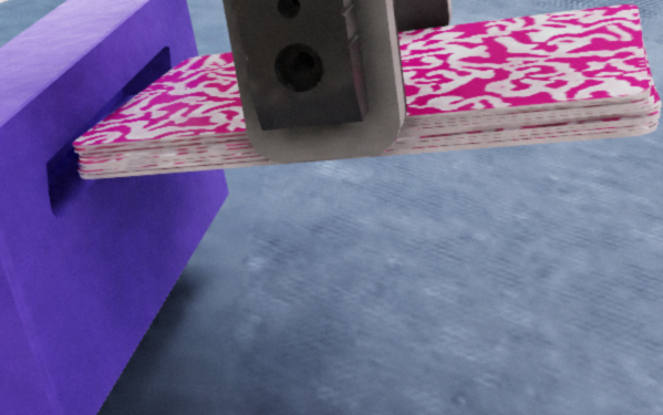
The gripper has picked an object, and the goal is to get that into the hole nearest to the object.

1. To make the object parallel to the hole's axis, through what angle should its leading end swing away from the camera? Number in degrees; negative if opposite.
-1

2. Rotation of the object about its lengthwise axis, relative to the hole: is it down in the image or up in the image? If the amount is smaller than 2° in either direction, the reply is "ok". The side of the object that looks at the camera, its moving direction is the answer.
up

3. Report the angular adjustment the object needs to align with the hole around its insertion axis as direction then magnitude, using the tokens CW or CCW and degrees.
CCW 4

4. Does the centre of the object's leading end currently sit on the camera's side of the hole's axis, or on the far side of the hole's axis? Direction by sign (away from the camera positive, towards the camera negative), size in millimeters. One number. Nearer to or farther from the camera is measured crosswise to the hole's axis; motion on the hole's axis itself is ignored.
-2.4

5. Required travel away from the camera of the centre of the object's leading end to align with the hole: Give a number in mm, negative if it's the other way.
2.4

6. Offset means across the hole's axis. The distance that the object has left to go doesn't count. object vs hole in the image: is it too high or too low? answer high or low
high

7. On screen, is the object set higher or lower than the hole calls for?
higher
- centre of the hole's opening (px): [119, 121]
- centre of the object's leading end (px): [131, 111]
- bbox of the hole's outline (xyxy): [47, 50, 172, 212]
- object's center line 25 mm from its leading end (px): [259, 97]
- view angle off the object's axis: 66°
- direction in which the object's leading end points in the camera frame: [-0.94, 0.05, 0.34]
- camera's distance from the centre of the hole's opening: 19.6 cm
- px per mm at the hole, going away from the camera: 2.2
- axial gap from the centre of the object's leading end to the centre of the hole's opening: 3.9 mm
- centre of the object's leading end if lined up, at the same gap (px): [137, 119]
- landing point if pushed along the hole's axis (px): [112, 113]
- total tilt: 1°
